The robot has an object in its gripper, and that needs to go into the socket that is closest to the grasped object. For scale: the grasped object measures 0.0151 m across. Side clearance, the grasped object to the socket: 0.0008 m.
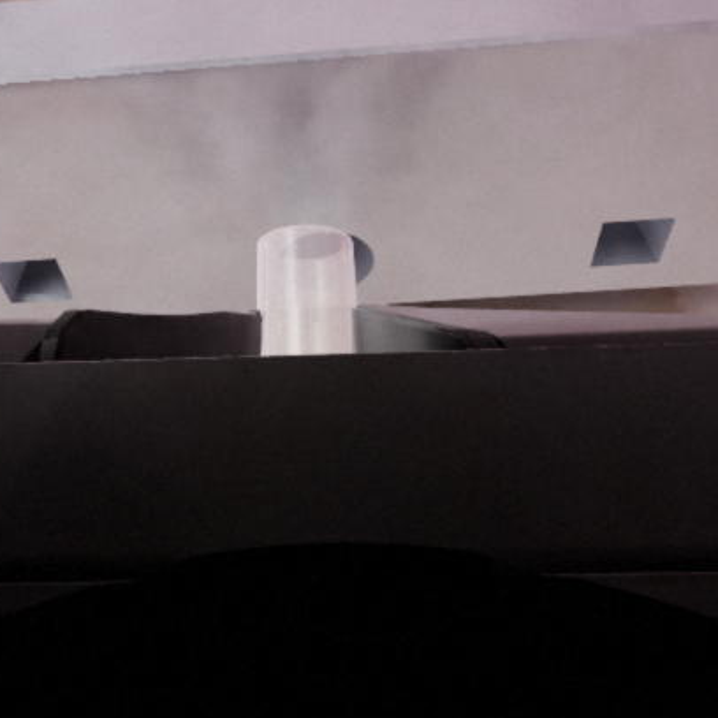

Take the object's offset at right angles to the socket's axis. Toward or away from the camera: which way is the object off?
Toward the camera

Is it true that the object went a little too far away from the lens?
No

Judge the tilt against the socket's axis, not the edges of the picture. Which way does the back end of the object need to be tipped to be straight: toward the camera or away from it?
The back end needs to be tipped toward the camera.

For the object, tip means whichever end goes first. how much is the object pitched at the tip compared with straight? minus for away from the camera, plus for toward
+16°

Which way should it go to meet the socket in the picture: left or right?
Right

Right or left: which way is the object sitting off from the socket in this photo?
left

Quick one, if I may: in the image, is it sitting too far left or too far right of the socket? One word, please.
left
